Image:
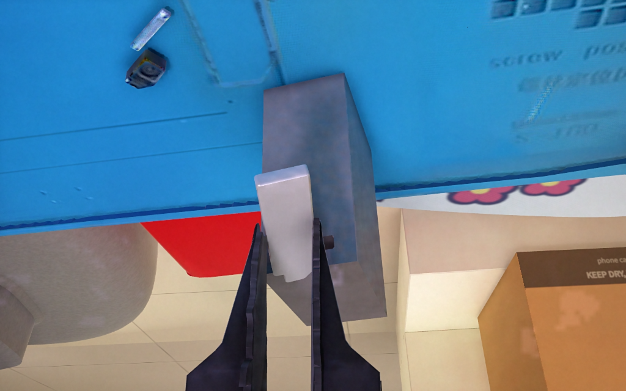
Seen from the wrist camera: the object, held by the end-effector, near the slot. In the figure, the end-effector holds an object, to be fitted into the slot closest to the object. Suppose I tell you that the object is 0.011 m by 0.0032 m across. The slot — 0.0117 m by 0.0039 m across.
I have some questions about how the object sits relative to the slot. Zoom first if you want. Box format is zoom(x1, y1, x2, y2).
zoom(180, 130, 400, 350)
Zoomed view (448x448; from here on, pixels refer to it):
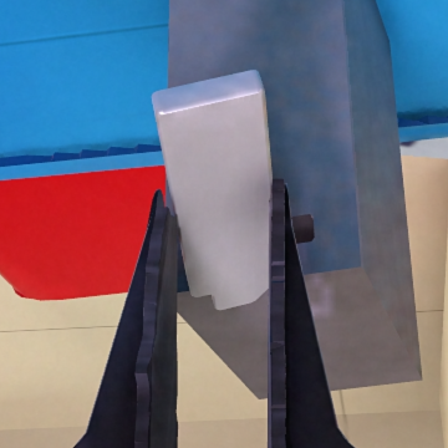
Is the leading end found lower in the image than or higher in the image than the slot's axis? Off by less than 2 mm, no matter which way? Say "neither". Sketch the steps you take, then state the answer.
Leading end at (237, 296), slot at (269, 233)
Gap along the axis ≈ 3.9 mm
Pushed straight in, it lands at (247, 307)
Its miss has a component of 71.6 px down in the image
Scale that way ≈ 7.23 px/mm
Offset = 71.6 / 7.23 = 9.9 mm
Answer: Lower
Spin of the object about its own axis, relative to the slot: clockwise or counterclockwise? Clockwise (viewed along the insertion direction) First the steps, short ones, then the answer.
Across its leading end, its midline runs from (212, 302) to (262, 290)
Matched to the slot, that would run from (212, 297) to (263, 295)
So it's rolled about 14° counterclockwise
Answer: Counterclockwise
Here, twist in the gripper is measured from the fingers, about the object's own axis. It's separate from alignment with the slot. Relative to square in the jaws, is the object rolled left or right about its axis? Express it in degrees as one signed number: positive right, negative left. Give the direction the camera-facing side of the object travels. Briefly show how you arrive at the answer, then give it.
Across its leading end, its midline runs from (212, 302) to (262, 290)
Square in the fingers, that would run from (212, 296) to (263, 295)
So it's rolled about 15° right
Answer: 15
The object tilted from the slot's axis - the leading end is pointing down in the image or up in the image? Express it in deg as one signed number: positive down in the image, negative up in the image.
10
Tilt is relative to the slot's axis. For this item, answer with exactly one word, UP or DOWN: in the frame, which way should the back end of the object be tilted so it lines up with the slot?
DOWN
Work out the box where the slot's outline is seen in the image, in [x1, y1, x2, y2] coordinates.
[226, 213, 314, 254]
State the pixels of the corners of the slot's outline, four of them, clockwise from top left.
(226, 226), (313, 213), (314, 241), (226, 254)
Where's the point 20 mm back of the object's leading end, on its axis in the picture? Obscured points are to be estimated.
(224, 198)
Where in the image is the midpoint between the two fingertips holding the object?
(222, 169)
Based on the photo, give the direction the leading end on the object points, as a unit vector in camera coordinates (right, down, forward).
[0.05, 0.64, 0.76]
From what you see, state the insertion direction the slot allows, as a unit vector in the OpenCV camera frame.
[0.27, 0.49, 0.83]
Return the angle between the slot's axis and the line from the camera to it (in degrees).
30
